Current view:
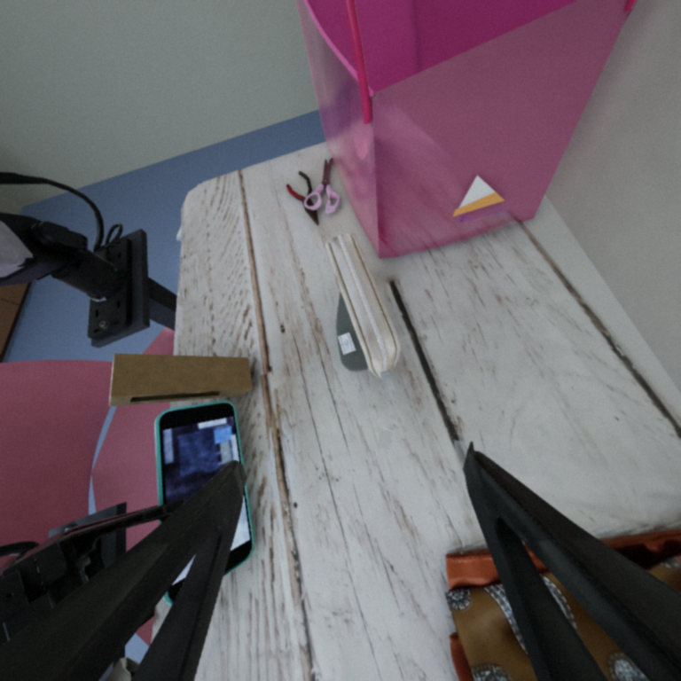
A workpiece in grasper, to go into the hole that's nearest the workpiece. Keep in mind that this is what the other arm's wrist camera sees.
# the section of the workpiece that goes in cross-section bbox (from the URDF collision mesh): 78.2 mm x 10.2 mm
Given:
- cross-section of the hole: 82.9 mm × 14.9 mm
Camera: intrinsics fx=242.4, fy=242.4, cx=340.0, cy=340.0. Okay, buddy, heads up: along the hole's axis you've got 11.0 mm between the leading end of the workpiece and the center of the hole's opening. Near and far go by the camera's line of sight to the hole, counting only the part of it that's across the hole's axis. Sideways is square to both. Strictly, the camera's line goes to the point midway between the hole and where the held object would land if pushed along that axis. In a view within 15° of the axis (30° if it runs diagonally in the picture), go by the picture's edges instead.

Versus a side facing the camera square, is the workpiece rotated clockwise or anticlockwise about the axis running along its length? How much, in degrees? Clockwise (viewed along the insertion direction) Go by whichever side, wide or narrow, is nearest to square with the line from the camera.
clockwise, 15.5°

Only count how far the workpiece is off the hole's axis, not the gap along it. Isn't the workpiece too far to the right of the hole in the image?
Yes

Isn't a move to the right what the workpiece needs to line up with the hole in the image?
No

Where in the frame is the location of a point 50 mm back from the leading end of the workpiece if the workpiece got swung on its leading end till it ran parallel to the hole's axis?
(200, 452)

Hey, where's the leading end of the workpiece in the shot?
(197, 405)

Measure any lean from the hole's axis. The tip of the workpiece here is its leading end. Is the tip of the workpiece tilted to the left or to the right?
The tip is tilted to the left.

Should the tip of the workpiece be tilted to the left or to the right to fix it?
The tip should be tilted to the right.

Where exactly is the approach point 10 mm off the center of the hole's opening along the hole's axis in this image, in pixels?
(181, 405)

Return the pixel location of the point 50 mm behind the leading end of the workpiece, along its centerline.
(202, 452)

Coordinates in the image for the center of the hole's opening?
(181, 396)

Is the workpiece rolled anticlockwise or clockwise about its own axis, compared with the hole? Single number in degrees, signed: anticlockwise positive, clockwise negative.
-0.2

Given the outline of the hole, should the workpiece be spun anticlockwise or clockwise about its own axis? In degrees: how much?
anticlockwise, 0.2°

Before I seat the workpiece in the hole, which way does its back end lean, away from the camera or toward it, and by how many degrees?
Away from the camera, by 4.8 degrees.

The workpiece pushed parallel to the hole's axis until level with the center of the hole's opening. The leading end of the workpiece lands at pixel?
(197, 395)

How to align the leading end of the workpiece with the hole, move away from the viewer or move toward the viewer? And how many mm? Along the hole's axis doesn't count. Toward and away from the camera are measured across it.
Hard to tell from this view: somewhere between 18 mm toward and 2 mm toward. A closer look or another angle would help.

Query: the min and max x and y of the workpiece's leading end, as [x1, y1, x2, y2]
[162, 399, 228, 411]

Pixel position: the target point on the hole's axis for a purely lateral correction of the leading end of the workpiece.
(181, 406)
